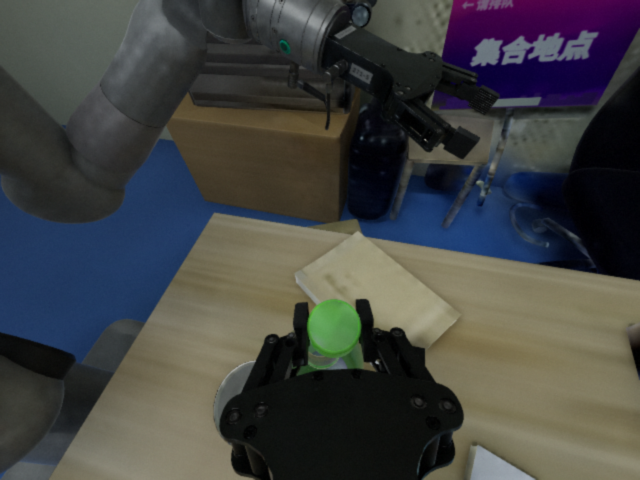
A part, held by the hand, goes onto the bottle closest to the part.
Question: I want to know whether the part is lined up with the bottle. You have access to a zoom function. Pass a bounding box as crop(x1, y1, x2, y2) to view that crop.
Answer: crop(280, 280, 400, 400)
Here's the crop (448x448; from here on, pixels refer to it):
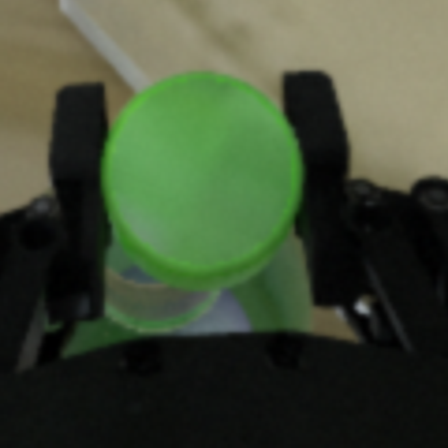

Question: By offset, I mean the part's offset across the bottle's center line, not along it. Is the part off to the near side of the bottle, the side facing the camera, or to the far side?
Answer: far

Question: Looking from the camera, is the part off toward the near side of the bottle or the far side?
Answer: Far side

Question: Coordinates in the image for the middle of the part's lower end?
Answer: x=200, y=189

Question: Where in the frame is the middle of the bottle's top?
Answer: x=153, y=214

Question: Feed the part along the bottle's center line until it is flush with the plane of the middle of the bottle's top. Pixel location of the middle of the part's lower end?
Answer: x=200, y=199

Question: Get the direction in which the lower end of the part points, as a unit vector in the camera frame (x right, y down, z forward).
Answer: [0.05, 0.47, 0.88]

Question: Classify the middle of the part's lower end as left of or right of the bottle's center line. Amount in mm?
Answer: 8 mm right

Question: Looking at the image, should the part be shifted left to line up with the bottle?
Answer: Yes

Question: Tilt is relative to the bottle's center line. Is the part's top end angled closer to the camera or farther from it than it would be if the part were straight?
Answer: It's angled closer to the camera.

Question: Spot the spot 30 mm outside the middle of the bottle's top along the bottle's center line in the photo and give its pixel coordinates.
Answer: x=144, y=145

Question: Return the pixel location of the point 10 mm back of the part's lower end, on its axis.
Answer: x=199, y=177

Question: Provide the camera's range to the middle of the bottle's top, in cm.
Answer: 18.0 cm

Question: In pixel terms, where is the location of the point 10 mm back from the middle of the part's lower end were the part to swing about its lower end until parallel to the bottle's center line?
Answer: x=199, y=167
